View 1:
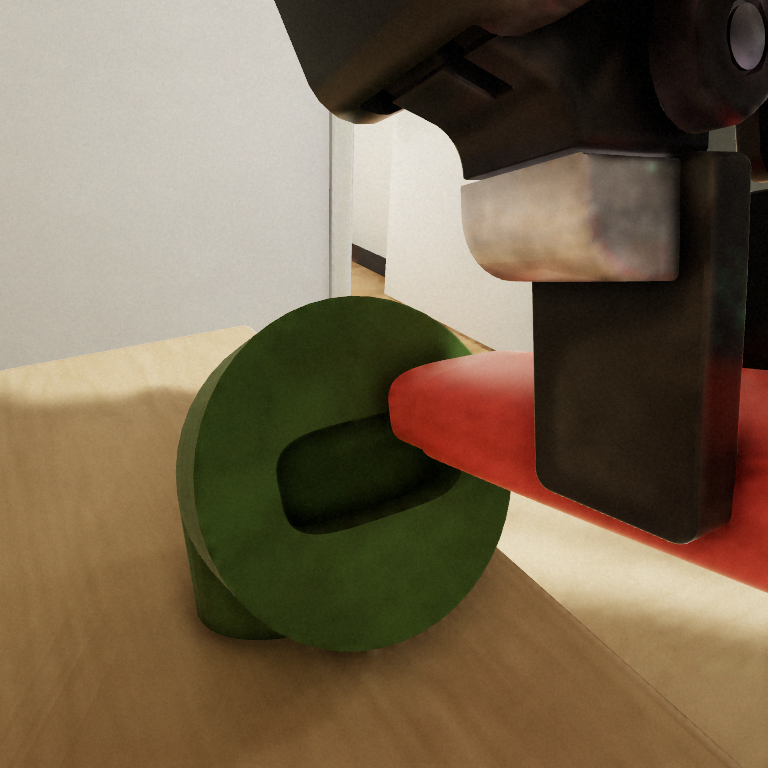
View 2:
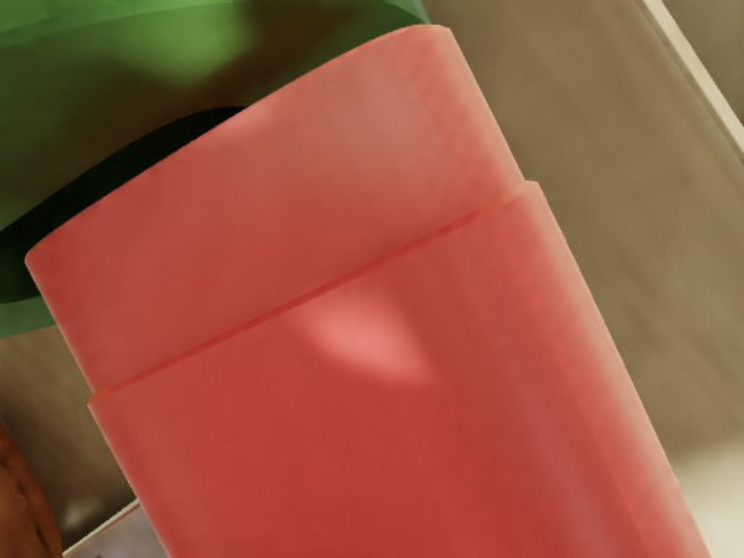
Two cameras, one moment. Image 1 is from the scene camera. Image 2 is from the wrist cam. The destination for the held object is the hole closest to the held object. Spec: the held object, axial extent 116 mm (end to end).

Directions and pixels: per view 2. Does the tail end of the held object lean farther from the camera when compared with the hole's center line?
yes
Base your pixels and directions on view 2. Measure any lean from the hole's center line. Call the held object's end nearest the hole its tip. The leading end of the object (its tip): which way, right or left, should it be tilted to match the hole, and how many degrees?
Right, 5.6°
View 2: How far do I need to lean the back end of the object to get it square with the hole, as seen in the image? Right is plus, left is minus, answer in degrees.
-5.6°
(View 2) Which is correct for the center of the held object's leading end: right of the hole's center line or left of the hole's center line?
right
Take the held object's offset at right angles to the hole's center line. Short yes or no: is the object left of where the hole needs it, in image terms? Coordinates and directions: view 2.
No
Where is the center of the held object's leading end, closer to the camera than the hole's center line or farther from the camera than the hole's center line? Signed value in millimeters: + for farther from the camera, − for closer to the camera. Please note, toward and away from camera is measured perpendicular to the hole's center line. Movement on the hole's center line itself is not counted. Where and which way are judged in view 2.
-23.0
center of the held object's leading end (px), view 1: (463, 394)
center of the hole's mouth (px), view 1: (376, 466)
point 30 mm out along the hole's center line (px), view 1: (453, 470)
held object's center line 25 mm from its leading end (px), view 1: (539, 411)
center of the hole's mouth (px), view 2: (108, 219)
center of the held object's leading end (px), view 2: (224, 146)
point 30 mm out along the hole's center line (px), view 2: (210, 488)
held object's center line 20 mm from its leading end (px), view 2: (334, 364)
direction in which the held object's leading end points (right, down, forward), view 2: [-0.45, -0.89, -0.06]
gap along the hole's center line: 5.3 mm
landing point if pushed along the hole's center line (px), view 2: (201, 89)
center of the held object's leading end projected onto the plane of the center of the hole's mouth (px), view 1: (450, 396)
